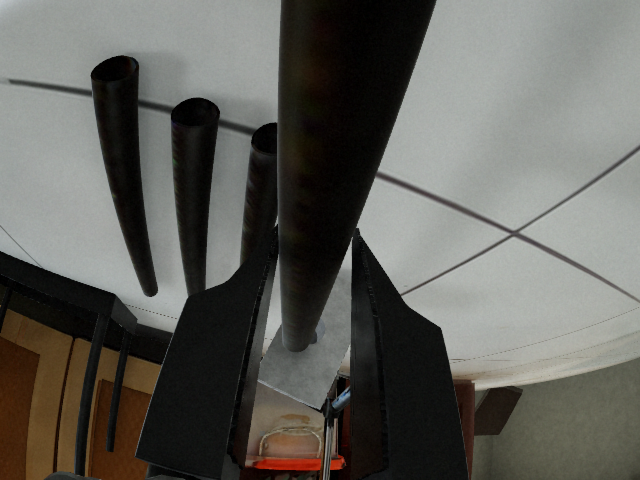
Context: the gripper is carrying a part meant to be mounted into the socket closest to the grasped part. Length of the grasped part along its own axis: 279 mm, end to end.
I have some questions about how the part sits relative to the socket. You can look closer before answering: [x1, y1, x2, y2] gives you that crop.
[260, 270, 360, 370]
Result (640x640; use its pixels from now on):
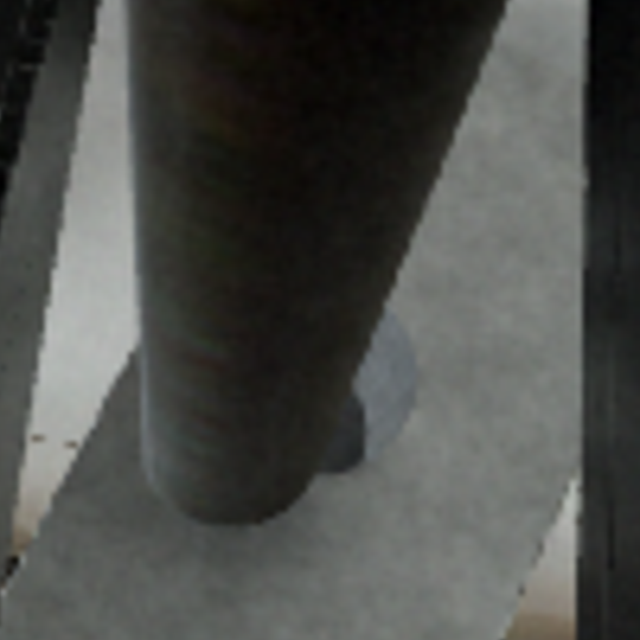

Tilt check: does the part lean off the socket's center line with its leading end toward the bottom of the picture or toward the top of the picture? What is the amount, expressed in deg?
down, 1°

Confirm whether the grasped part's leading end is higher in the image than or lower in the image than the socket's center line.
lower

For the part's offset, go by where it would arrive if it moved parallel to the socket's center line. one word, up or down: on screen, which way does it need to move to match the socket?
up

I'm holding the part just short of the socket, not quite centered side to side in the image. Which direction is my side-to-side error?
Leftward.

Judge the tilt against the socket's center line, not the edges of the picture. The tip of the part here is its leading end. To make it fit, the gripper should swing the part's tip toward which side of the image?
Left

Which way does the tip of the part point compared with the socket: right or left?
Right

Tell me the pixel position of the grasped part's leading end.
[231, 443]

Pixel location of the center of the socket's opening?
[310, 376]

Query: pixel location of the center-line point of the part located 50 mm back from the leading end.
[251, 325]

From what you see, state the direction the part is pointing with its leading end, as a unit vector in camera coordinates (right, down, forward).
[-0.10, 0.49, 0.87]

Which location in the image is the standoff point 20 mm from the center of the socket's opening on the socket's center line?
[338, 334]

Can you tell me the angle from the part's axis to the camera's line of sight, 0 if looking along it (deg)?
11°

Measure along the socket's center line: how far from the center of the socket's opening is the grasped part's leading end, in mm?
Unclear when looking along the axis: about 0 to 18 mm. A side view would settle it.

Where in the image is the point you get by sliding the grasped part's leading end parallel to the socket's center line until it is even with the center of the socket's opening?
[228, 449]
